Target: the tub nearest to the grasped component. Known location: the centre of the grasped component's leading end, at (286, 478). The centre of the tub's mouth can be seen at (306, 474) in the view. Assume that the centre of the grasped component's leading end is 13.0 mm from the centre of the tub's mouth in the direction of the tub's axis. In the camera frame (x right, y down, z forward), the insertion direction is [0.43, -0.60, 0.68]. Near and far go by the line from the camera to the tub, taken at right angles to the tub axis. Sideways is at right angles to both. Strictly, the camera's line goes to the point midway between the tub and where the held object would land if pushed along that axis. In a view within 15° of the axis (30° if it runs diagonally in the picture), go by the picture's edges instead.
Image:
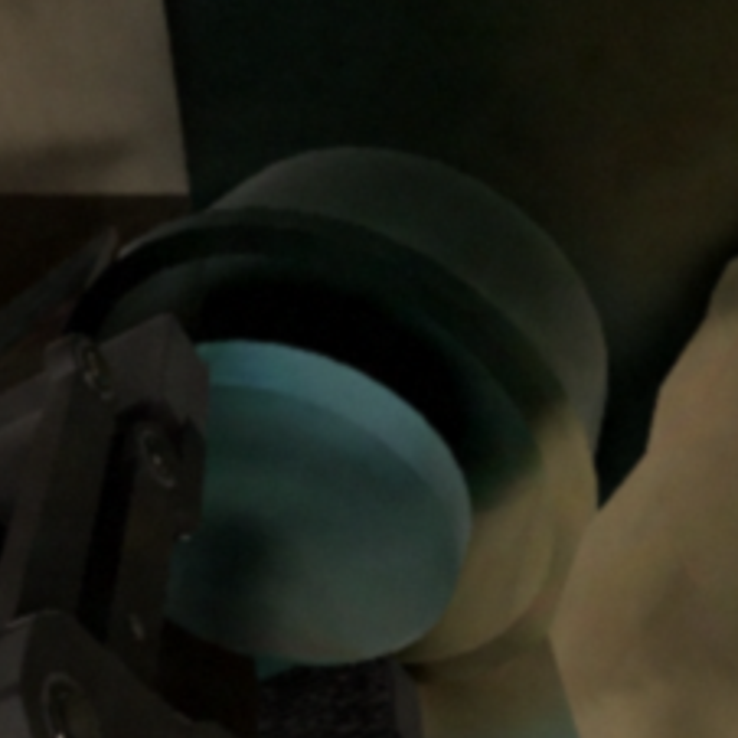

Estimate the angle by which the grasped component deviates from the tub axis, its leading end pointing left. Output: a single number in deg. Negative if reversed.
8.5
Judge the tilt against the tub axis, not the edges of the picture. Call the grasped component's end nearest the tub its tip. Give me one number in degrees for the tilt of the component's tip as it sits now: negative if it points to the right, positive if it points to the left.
+8.5°
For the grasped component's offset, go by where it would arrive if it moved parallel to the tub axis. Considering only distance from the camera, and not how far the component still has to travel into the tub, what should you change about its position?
Move it farther from the camera
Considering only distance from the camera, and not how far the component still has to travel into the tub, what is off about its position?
It is too close to the camera
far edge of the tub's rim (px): (218, 606)
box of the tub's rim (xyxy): [83, 256, 554, 662]
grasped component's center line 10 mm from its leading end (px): (261, 540)
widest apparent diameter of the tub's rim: 513 px
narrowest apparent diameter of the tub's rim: 355 px
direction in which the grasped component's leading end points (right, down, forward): [0.30, -0.68, 0.67]
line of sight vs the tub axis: 46.1°
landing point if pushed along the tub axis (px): (330, 413)
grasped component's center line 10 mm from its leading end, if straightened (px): (250, 533)
